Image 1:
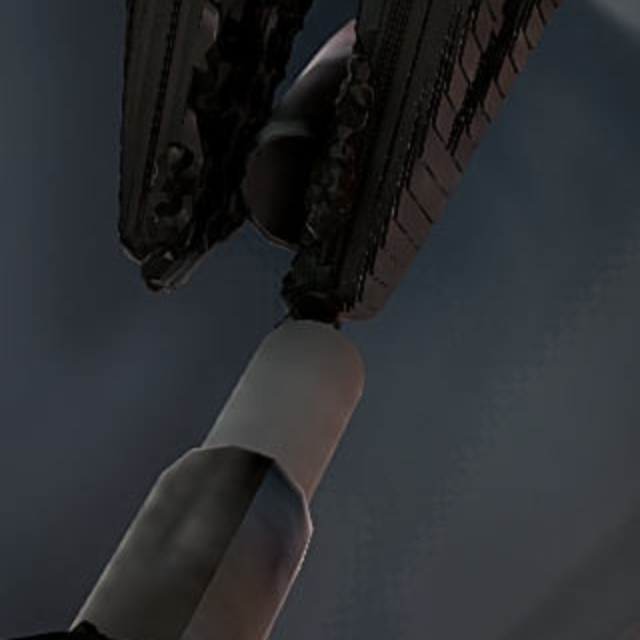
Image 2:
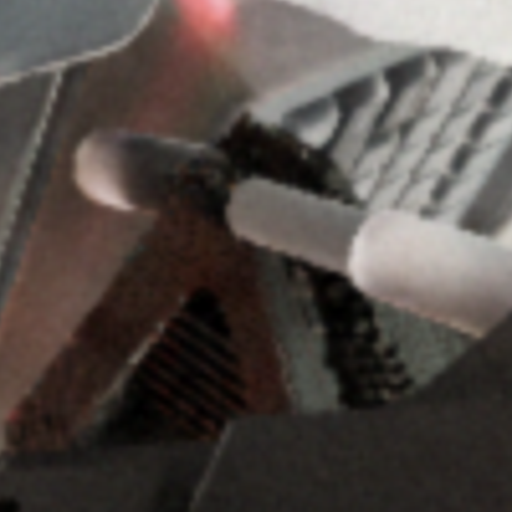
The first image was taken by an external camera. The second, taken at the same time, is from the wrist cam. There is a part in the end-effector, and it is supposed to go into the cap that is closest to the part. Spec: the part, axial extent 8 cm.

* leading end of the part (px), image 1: (309, 372)
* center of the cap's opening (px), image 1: (302, 191)
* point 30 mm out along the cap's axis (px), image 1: (184, 352)
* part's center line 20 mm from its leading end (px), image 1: (247, 488)
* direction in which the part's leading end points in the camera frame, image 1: [0.24, -0.35, 0.91]
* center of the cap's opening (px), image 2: (213, 188)
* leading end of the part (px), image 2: (251, 207)
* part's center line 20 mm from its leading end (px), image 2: (355, 243)
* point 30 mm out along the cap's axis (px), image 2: (363, 220)
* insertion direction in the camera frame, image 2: [-0.71, -0.06, 0.70]
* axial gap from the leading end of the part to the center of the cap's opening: 17.7 mm
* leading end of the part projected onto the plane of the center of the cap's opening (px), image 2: (166, 188)
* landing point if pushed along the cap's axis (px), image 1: (370, 276)

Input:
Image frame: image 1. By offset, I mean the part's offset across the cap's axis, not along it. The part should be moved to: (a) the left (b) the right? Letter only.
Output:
a

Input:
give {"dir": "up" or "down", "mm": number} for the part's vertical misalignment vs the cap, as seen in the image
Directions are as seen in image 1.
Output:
{"dir": "down", "mm": 6.3}

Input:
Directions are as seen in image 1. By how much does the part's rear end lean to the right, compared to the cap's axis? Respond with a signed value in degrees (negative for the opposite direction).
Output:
4

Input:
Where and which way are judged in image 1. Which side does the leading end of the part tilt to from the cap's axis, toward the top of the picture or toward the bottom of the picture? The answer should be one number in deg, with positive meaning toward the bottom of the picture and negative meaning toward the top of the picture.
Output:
2

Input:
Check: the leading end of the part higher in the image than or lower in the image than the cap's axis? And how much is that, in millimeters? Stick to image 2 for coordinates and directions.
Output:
1.4 mm lower

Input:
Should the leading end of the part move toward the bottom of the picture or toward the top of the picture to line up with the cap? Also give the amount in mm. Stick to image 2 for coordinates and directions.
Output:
1.4 mm up
